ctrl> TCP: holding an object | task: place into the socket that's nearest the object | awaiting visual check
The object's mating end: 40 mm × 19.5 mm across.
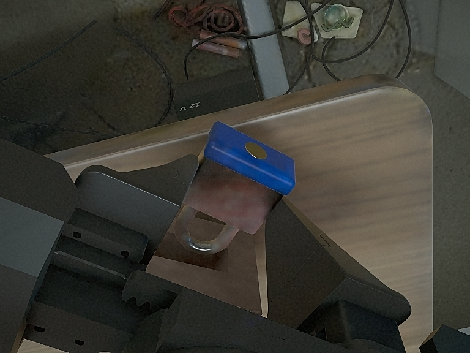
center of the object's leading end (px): x=191, y=249
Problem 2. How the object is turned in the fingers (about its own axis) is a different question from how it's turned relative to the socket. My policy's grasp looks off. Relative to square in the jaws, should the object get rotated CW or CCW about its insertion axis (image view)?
CCW
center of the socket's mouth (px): x=191, y=250
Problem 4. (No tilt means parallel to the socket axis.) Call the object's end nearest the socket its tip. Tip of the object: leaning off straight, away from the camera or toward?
Away
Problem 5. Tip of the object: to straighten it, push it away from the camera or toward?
Toward
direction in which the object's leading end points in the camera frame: [-0.46, 0.71, 0.54]
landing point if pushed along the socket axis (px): x=188, y=256
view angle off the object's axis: 46°
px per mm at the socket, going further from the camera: 1.2
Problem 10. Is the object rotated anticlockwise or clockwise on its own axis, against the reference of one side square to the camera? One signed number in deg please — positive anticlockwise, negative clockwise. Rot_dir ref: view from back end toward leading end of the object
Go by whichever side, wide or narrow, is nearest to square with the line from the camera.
14
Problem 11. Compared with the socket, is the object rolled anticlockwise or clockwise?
clockwise
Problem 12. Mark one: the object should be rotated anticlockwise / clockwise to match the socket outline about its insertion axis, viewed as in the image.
anticlockwise
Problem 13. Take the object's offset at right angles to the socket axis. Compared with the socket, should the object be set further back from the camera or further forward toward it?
Further back
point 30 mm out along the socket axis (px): x=208, y=207
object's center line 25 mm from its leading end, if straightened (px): x=205, y=212
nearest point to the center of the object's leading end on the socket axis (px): x=194, y=244
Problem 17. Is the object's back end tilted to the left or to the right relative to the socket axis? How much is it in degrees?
9° right
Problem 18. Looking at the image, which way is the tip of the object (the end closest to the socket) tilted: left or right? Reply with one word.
left
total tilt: 10°
